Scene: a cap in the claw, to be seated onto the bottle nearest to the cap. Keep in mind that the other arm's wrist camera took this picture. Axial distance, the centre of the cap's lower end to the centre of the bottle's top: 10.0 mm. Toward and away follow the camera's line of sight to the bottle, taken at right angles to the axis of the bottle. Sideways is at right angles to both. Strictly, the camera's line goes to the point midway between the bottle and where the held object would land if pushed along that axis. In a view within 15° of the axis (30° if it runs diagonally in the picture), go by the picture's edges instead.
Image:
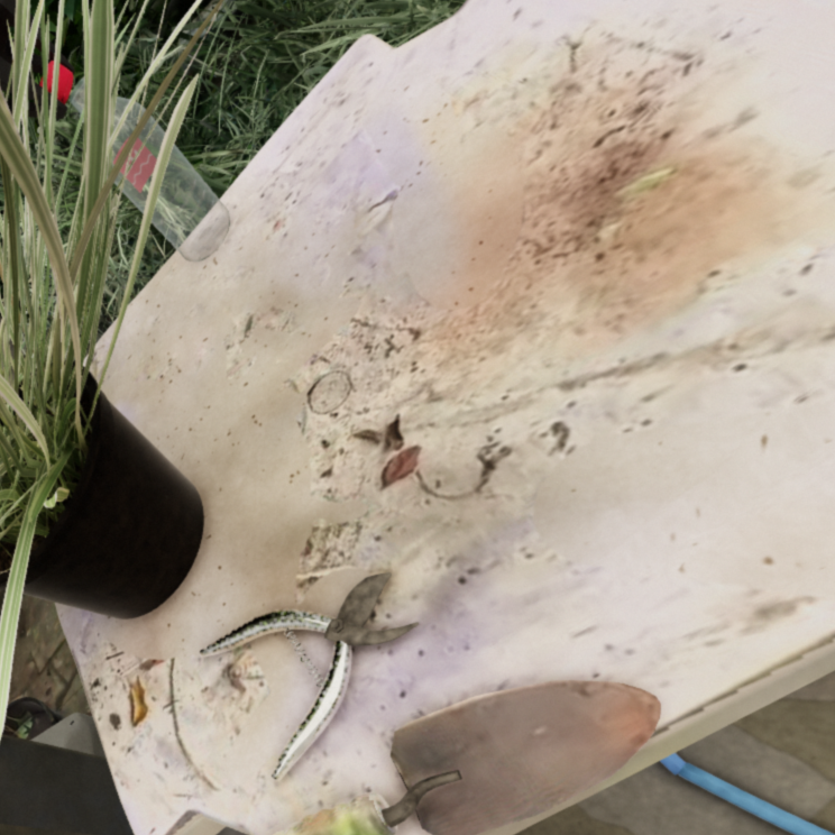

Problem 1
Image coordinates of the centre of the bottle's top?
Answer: (79, 89)

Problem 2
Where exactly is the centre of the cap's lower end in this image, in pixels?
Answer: (63, 92)

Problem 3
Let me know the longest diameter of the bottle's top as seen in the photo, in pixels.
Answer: 32

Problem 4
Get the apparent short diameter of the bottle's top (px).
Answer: 10

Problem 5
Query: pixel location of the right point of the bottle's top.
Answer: (88, 75)

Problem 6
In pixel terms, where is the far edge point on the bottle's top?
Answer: (75, 85)

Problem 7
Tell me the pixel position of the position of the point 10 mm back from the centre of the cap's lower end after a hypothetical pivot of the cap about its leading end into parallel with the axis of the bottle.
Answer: (55, 83)

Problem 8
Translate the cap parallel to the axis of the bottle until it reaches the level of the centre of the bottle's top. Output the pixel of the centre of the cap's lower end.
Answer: (72, 102)

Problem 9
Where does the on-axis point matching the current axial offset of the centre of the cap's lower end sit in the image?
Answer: (70, 79)

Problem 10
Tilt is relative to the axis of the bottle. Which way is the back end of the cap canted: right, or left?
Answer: It's canted left.

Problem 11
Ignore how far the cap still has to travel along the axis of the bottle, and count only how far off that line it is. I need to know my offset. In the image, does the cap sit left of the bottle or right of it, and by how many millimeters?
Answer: Left of it, 11 mm

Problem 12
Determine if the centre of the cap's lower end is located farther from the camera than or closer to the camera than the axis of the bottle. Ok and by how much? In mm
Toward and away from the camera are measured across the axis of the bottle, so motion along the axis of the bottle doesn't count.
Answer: Can't tell exactly from this view: probably between 7 mm closer and 5 mm farther. I'd look again from closer, or from another side.
